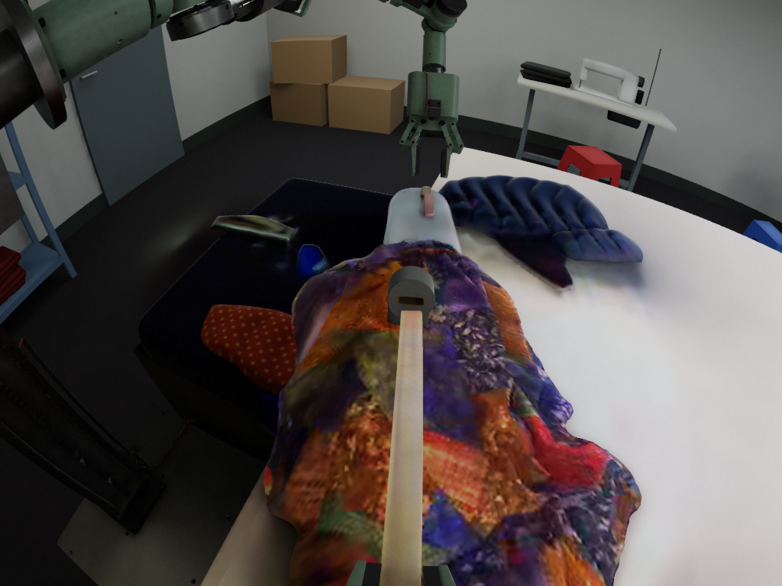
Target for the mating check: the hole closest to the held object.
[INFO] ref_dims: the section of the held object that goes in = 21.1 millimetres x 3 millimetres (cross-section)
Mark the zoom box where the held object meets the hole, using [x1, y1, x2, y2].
[370, 280, 470, 380]
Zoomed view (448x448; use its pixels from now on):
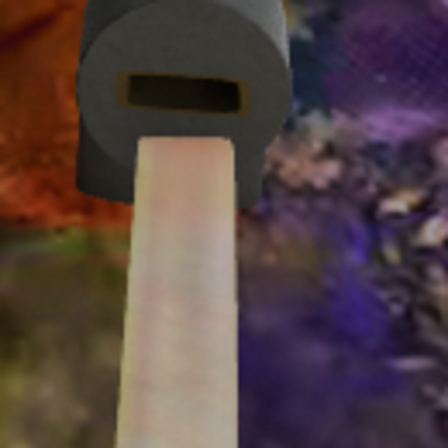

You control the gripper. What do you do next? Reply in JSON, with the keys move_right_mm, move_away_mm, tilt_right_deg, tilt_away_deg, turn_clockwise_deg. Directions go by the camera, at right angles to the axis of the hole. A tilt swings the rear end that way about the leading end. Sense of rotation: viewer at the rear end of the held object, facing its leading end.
{"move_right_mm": -0.9, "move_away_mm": 1.1, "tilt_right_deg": 1, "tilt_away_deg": -1, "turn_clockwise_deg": 3}

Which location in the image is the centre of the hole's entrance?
(183, 93)

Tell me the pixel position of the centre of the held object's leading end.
(186, 140)

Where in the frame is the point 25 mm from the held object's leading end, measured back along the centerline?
(184, 204)

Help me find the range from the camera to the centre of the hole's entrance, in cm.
41.2 cm

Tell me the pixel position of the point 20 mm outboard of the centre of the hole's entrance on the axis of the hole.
(182, 137)

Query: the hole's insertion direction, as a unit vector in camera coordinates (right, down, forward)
[0.05, -0.48, 0.88]

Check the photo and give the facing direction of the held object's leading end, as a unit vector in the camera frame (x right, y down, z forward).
[0.06, -0.49, 0.87]

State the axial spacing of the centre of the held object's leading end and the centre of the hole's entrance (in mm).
23

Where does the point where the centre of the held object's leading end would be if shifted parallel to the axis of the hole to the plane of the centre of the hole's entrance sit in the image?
(187, 89)
